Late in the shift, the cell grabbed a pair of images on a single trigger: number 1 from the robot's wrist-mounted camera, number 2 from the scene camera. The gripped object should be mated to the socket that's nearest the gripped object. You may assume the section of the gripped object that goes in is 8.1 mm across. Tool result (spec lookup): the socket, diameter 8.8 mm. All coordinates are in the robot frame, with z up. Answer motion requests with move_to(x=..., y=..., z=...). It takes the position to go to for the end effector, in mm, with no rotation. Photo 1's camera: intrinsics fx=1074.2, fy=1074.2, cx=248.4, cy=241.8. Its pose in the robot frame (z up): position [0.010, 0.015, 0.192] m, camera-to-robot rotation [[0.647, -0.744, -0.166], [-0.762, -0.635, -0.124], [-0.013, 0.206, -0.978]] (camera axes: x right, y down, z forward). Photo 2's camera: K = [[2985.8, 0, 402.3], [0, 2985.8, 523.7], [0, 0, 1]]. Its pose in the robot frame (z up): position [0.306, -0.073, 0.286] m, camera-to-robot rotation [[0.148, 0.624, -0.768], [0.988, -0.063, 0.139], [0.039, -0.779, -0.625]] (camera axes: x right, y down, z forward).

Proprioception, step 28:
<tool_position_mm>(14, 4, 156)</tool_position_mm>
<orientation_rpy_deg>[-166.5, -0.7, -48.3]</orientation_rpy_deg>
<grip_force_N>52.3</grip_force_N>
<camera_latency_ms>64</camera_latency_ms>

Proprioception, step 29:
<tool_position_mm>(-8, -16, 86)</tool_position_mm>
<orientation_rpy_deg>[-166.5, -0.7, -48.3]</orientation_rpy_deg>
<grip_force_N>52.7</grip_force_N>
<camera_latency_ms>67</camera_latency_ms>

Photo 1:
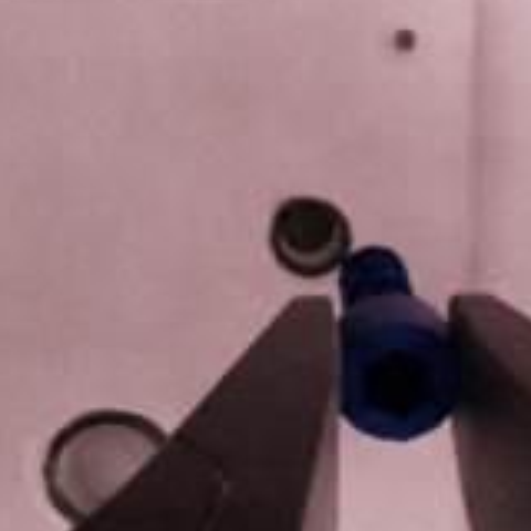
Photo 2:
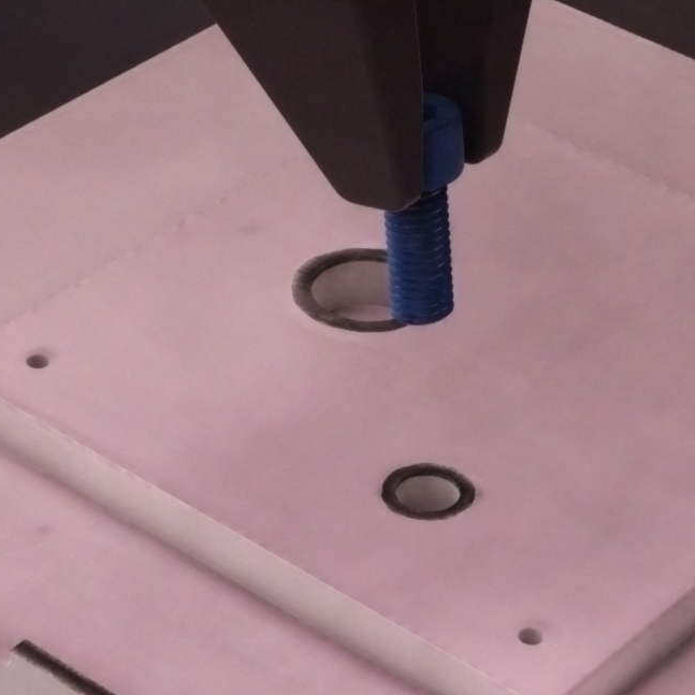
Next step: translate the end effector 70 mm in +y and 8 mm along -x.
move_to(x=-16, y=54, z=86)

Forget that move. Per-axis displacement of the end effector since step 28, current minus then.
(-22, -20, -70)

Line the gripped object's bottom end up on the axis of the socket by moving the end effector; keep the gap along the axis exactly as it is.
move_to(x=-14, y=-13, z=86)
